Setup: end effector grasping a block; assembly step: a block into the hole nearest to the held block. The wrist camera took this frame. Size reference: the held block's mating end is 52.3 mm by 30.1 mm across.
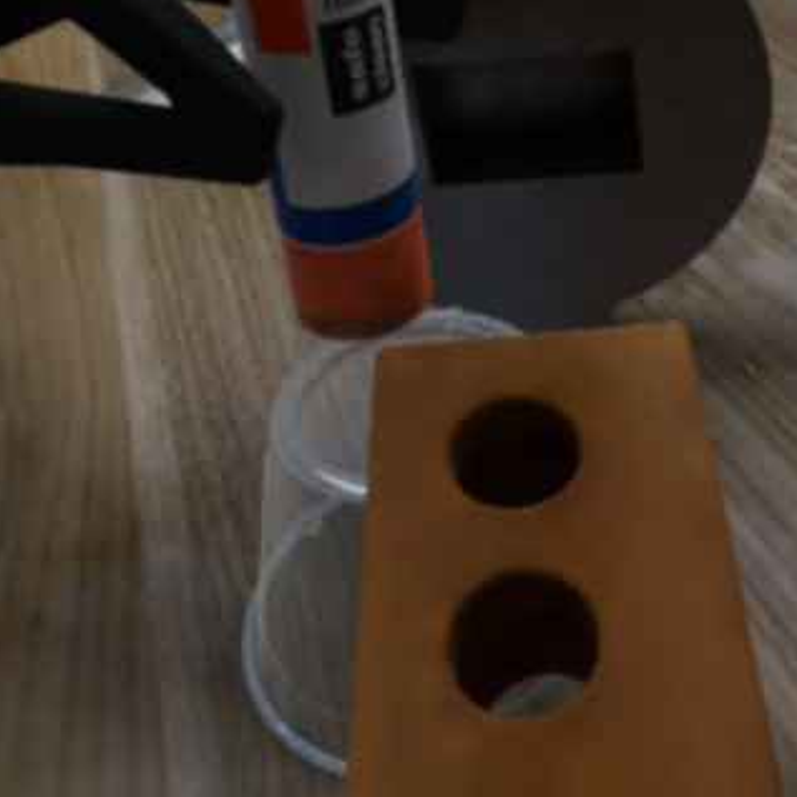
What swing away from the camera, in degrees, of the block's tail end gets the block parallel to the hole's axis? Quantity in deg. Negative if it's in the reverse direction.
-14
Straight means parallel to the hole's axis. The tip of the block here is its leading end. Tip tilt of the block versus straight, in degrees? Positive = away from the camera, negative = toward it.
-14°
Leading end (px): [542, 388]
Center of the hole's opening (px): [529, 119]
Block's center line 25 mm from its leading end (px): [550, 524]
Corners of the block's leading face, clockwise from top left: [375, 343], [698, 317], [692, 429], [398, 453]
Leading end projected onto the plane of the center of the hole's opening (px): [527, 118]
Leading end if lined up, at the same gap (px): [545, 390]
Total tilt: 14 degrees
